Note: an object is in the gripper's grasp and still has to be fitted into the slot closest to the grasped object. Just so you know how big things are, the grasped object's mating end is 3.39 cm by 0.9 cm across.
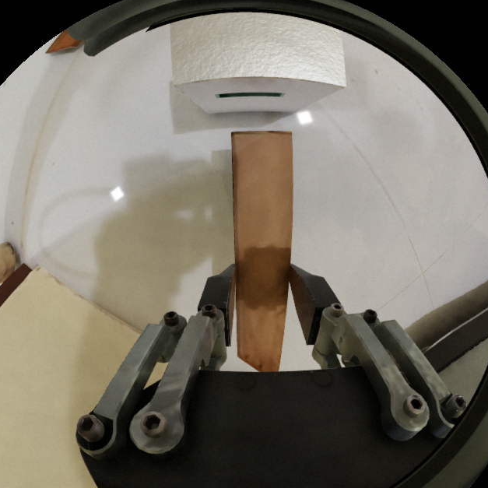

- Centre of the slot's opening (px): (250, 94)
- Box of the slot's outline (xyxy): [218, 93, 282, 97]
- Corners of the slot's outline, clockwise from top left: (218, 94), (282, 93), (279, 96), (219, 97)
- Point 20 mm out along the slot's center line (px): (251, 125)
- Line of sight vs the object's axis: 72 deg
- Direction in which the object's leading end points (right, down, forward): [-0.03, -0.91, -0.41]
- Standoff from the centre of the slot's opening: 24 mm
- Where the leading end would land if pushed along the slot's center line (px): (259, 94)
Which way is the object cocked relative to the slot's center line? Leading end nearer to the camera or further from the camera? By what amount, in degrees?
Further, 14 deg
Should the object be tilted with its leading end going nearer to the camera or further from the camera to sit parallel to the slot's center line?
Nearer
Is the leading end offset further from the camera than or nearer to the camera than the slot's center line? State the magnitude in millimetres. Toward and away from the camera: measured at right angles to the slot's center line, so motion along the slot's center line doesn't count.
Hard to tell from this view: probably between 3 mm nearer and 8 mm further. A closer look or another angle would help.
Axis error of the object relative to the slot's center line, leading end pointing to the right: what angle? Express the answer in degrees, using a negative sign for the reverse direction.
0
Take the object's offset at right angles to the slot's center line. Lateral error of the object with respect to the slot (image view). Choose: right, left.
Right
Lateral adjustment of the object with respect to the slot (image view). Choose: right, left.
Left
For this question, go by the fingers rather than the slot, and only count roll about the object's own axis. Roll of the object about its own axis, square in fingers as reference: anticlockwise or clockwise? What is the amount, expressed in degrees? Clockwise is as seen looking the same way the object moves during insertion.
Clockwise, 2 deg
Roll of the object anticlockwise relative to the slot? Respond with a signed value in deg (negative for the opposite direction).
-2
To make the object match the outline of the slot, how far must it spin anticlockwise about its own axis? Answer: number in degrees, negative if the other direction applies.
2
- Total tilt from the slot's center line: 14 deg
